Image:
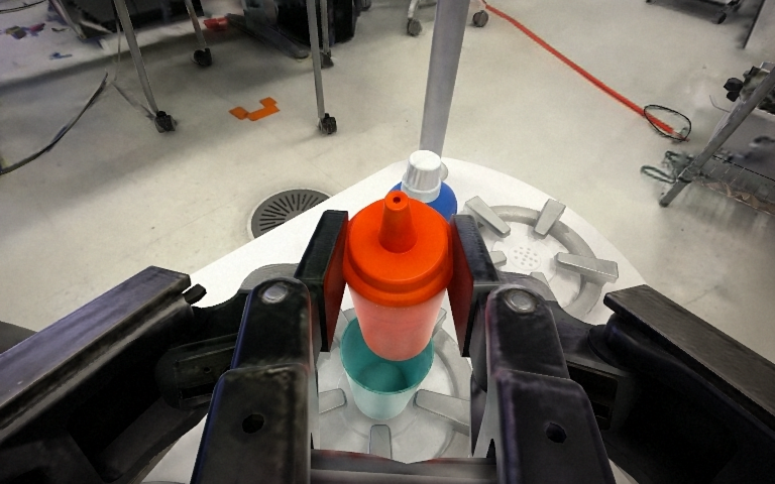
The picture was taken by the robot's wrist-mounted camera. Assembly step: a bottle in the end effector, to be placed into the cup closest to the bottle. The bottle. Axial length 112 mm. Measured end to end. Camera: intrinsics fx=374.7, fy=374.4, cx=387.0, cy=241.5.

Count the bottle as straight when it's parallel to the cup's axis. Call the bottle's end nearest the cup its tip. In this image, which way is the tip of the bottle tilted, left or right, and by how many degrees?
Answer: Right, 2 degrees
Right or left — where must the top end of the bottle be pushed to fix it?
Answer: It must be pushed to the right.
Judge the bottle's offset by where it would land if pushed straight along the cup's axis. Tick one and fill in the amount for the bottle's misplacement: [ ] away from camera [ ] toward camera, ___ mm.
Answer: Away from camera, 4.8 mm
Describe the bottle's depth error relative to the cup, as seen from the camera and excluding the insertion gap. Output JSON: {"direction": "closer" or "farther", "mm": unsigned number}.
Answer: {"direction": "farther", "mm": 4.8}
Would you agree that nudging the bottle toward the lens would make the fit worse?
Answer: No
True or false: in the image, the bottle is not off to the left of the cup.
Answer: True
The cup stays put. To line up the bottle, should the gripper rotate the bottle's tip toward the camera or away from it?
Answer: Rotate the tip 13° toward the camera.
